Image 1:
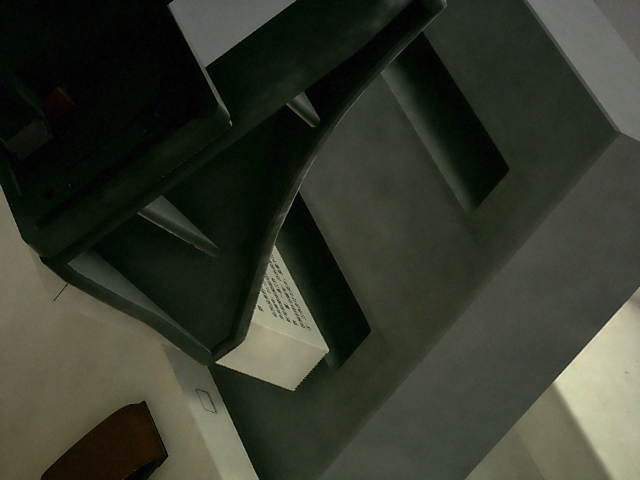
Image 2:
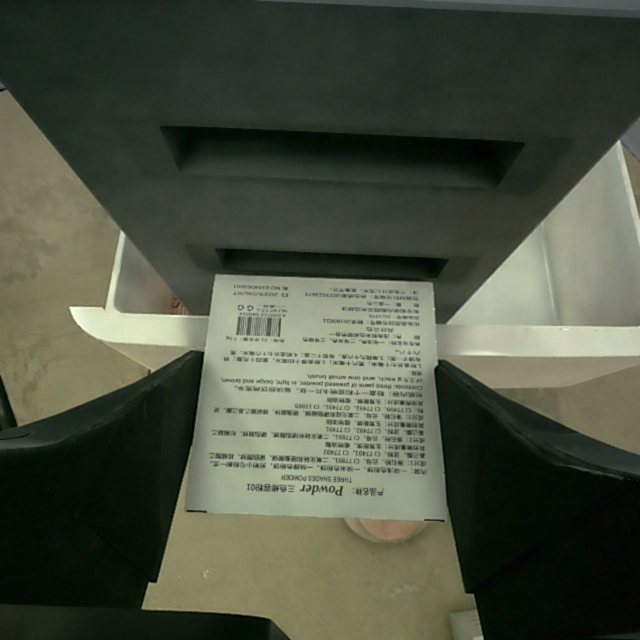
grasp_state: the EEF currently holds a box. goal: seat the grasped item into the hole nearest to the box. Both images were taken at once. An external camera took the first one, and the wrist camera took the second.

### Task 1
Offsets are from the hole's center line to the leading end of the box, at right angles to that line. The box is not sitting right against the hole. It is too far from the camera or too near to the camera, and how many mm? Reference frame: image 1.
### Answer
Too far from the camera, by 7.1 mm.
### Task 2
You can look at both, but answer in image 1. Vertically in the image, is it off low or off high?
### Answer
Low
